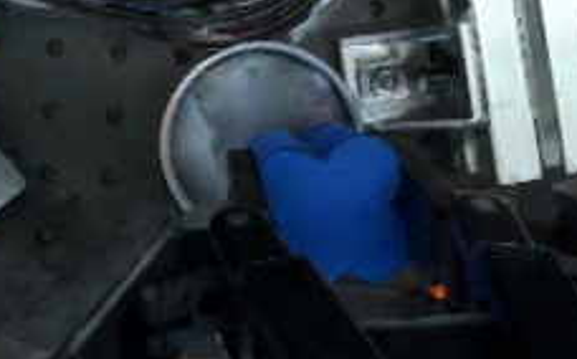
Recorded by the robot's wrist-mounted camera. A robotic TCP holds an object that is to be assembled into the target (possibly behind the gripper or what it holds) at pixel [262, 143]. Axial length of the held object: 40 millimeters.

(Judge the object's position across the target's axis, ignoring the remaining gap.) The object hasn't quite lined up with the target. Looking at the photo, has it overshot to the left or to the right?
It has overshot to the right.
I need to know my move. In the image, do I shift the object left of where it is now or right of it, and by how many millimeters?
Left of it, 13 mm
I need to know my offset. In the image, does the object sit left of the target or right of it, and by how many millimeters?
Right of it, 13 mm
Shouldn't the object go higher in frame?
Yes
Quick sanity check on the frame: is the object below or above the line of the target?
Below
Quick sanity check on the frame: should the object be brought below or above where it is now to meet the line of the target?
Above
